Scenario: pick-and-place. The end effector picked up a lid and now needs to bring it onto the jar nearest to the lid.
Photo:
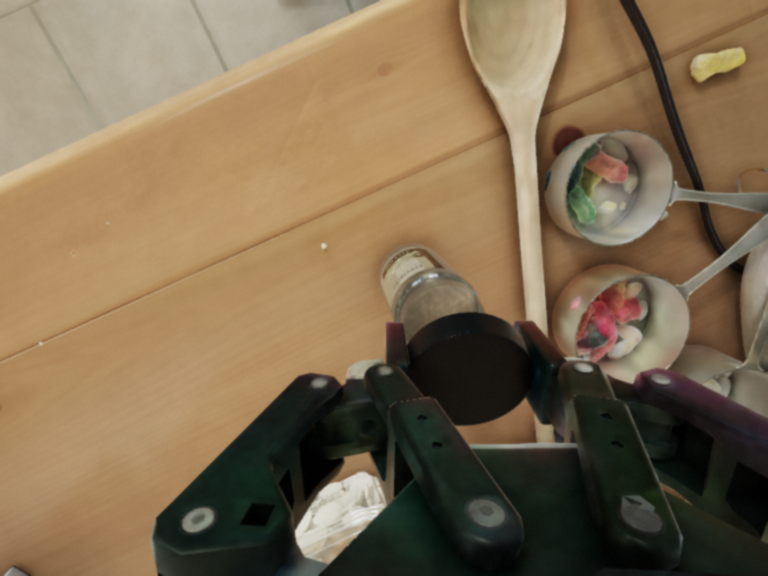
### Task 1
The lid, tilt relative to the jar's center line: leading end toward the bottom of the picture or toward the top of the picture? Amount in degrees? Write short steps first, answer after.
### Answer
Leading end at (463, 361)
10 mm back along its center line: (468, 381)
If it were straight, that would be at (471, 374)
The difference has a component of 8.1 px toward the bottom of the picture
At about 2.73 px/mm, that's 8.1 / 2.73 = 3.0 mm
Its tail end leans asin(3.0 / 10) = 17° that way, so its leading end points toward the top of the picture
=> 17° up
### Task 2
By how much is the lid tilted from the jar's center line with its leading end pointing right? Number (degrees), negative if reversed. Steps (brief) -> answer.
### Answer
Leading end at (463, 361)
10 mm back along its center line: (468, 381)
If it were straight, that would be at (471, 374)
The difference has a component of 2.8 px left
At about 2.94 px/mm, that's 2.8 / 2.94 = 1.0 mm
Its tail end leans asin(1.0 / 10) = 6° that way, so its leading end points right
=> 6
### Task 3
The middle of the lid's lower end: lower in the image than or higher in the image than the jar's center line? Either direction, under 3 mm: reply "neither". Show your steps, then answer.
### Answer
Leading end at (463, 361), jar at (445, 326)
Gap along the axis ≈ 31.5 mm
Pushed straight on, it lands at (443, 328)
Its miss has a component of 2.8 px toward the bottom of the picture
Scale that way ≈ 2.24 px/mm
Offset = 2.8 / 2.24 = 1.2 mm
=> neither
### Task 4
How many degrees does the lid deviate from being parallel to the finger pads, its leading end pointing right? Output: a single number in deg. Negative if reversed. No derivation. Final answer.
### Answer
0
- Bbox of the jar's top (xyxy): [403, 285, 486, 364]
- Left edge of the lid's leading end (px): (402, 360)
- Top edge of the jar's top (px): (446, 284)
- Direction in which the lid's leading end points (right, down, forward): [0.00, -0.55, 0.84]
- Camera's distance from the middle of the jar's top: 19.0 cm
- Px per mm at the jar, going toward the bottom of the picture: 2.2
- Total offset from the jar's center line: 1.5 mm
